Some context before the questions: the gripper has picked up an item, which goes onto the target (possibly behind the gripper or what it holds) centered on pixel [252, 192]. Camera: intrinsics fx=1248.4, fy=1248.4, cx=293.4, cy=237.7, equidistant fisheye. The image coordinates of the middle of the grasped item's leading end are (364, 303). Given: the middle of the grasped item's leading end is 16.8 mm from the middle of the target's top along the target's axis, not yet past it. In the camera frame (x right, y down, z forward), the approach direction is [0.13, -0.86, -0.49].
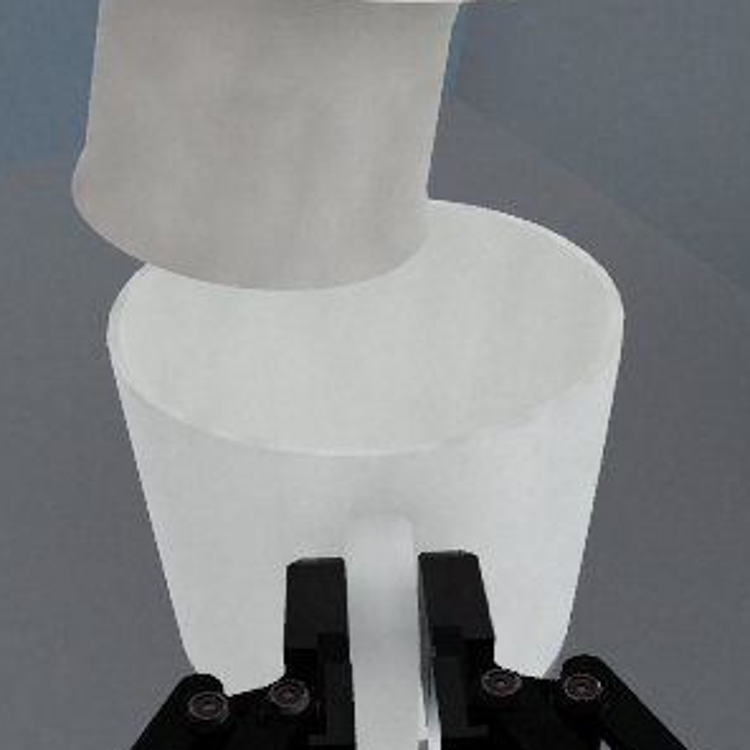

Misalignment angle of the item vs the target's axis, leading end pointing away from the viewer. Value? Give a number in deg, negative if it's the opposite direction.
2.8
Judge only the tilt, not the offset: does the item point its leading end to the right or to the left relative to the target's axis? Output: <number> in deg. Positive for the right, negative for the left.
-10.9
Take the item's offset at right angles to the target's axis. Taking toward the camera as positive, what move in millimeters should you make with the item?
-3 mm
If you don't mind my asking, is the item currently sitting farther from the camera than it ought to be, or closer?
closer
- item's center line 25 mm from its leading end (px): (368, 420)
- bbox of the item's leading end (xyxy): [107, 197, 622, 455]
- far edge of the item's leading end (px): (373, 196)
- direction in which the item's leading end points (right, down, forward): [-0.06, -0.90, -0.44]
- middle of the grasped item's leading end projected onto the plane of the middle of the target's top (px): (380, 220)
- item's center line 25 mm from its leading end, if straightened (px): (343, 414)
